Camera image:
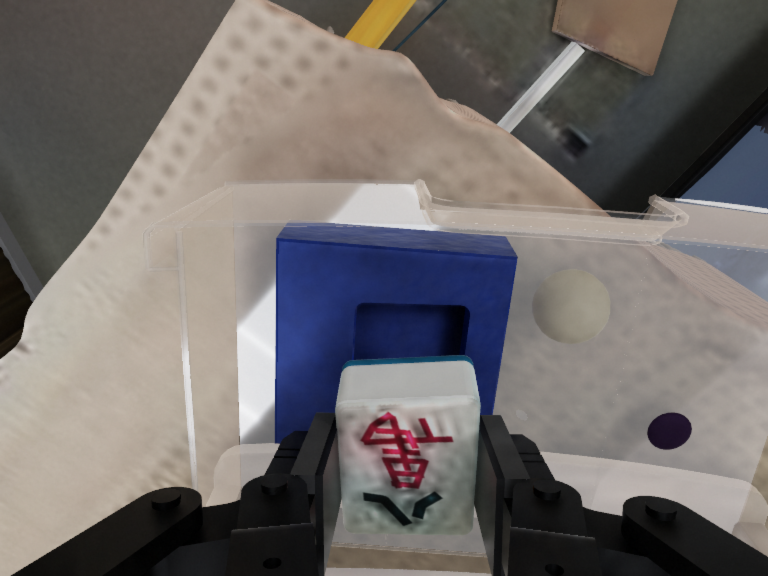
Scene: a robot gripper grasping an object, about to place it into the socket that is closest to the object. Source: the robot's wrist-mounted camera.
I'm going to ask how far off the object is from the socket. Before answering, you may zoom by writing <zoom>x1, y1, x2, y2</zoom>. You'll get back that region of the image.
<zoom>310, 210, 630, 530</zoom>
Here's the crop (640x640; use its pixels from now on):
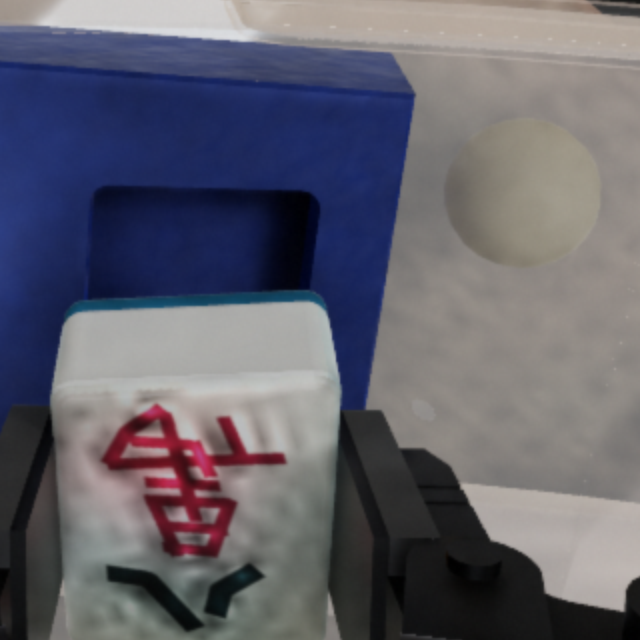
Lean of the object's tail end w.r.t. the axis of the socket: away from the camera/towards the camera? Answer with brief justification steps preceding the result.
If it were straight, the object would be seen about 33° from end-on
It's seen about 39° from end-on
Its tail end leans 39 - 33 = 6° away from the camera, so its leading end points towards the camera
Answer: away
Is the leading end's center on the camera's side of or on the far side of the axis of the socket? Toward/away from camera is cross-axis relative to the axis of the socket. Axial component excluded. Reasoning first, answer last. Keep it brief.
Leading end at (195, 424), socket at (193, 317)
Gap along the axis ≈ 26.2 mm
Pushed straight in, it lands at (194, 329)
Its miss has a component of 12.3 px away from the camera
Scale that way ≈ 5.66 px/mm
Offset = 12.3 / 5.66 = 2.2 mm
Answer: far side
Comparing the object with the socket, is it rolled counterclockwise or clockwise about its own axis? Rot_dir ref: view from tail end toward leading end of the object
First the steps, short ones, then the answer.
Across its leading end, its midline runs from (71, 423) to (319, 424)
Matched to the socket, that would run from (71, 414) to (318, 433)
So it's rolled about 5° counterclockwise
Answer: counterclockwise
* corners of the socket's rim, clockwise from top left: (90, 175), (322, 193), (288, 449), (75, 432)
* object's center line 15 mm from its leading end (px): (195, 501)
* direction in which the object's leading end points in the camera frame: [0.03, -0.45, 0.89]
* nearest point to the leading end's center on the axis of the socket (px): (194, 410)
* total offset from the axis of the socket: 2.2 mm
